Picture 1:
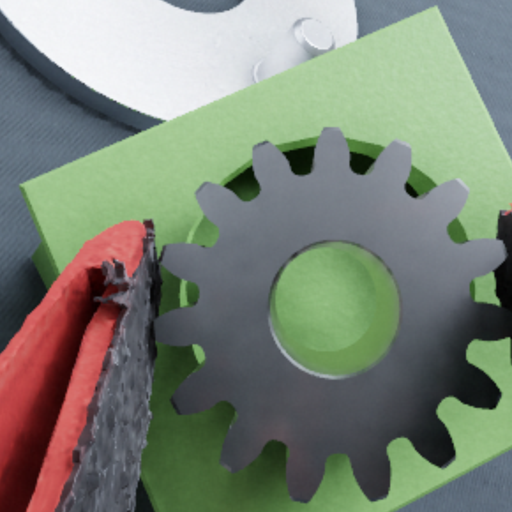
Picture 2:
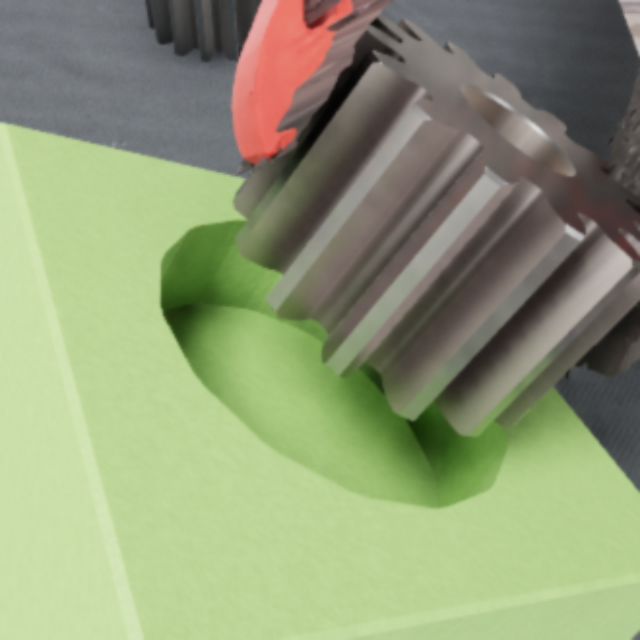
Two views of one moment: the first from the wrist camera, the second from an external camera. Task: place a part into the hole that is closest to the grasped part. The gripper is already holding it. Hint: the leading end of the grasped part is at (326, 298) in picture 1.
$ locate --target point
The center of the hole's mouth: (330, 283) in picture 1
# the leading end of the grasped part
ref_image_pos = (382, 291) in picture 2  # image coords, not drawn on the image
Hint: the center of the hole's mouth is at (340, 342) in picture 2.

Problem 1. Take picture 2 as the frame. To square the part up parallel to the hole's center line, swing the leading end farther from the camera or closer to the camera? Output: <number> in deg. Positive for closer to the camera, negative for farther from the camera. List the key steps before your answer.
If it were straight, the part would be seen about 64° from end-on
It's seen about 64° from end-on
Its back end leans 64 - 64 = 0°
Answer: 0
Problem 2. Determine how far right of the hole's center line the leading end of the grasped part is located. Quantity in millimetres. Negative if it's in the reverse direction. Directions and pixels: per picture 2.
0.8
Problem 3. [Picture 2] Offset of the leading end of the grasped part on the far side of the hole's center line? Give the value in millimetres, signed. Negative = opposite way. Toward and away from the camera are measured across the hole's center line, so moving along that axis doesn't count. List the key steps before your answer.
Leading end at (382, 291), hole at (340, 342)
Gap along the axis ≈ 7.7 mm
Pushed straight in, it lands at (351, 338)
Its miss has a component of 9.2 px farther from the camera
Scale that way ≈ 4.09 px/mm
Offset = 9.2 / 4.09 = 2.2 mm
Answer: 2.2
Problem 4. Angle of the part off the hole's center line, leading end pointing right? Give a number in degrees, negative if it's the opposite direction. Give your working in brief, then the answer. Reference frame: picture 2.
Leading end at (382, 291)
20 mm back along its center line: (486, 166)
If it were straight, that would be at (472, 156)
The difference has a component of 16.6 px right
At about 9.03 px/mm, that's 16.6 / 9.03 = 1.8 mm
Its back end leans asin(1.8 / 20) = 5° that way, so its leading end points left
Answer: -5
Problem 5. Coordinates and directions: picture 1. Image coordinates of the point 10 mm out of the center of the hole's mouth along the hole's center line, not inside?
(338, 287)
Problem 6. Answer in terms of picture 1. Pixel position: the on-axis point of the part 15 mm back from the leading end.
(330, 303)
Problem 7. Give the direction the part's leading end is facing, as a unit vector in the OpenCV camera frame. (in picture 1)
[-0.02, 0.19, 0.98]
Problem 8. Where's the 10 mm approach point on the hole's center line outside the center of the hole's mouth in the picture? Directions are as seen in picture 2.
(382, 279)
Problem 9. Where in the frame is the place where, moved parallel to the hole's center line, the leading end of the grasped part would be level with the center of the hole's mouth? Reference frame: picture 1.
(320, 294)
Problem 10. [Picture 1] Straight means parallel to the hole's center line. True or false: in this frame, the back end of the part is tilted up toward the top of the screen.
True
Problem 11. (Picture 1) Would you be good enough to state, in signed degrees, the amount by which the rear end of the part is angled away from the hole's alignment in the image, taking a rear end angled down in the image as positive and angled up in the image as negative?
-3°
